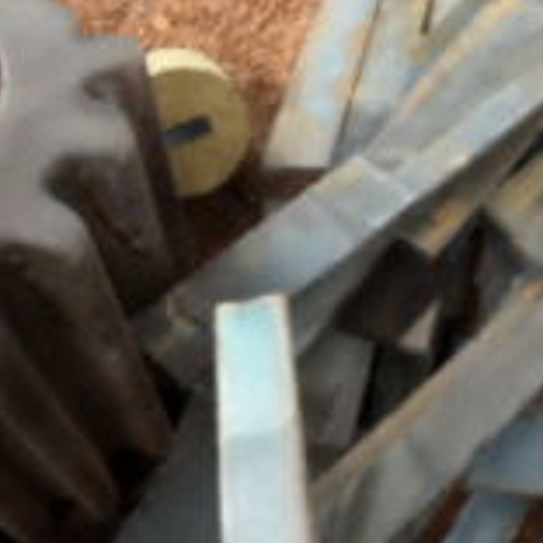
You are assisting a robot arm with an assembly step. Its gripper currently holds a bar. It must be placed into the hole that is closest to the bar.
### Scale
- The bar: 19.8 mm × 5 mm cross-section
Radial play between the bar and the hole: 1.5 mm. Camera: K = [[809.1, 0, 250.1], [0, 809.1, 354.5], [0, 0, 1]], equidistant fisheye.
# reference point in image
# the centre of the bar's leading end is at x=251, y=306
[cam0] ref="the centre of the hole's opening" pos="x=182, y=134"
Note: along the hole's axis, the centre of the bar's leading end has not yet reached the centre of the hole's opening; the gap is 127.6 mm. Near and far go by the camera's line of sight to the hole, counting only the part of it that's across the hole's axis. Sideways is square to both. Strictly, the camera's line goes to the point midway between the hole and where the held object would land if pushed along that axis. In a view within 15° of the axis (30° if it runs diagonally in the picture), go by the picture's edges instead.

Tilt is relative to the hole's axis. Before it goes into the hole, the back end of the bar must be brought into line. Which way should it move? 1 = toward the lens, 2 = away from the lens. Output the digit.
1
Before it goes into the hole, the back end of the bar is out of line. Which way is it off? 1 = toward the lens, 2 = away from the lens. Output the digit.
2
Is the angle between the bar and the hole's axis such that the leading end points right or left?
Right
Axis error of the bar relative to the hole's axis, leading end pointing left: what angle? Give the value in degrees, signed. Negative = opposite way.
-13
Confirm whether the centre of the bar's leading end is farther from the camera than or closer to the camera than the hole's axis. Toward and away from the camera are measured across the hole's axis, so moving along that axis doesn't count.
Farther
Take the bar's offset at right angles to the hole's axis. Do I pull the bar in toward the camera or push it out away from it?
Pull it in toward the camera, 5.3 mm.
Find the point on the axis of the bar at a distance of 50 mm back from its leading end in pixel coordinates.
x=262, y=455
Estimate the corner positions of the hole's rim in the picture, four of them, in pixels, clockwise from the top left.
x=152, y=136, x=205, y=114, x=211, y=131, x=160, y=153
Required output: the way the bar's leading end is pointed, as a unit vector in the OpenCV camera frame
[-0.05, -0.74, 0.67]
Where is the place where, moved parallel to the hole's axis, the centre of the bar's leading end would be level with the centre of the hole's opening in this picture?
x=182, y=147
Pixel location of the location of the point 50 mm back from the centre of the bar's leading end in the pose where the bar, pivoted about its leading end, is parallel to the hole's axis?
x=300, y=420
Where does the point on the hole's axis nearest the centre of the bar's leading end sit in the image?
x=252, y=287
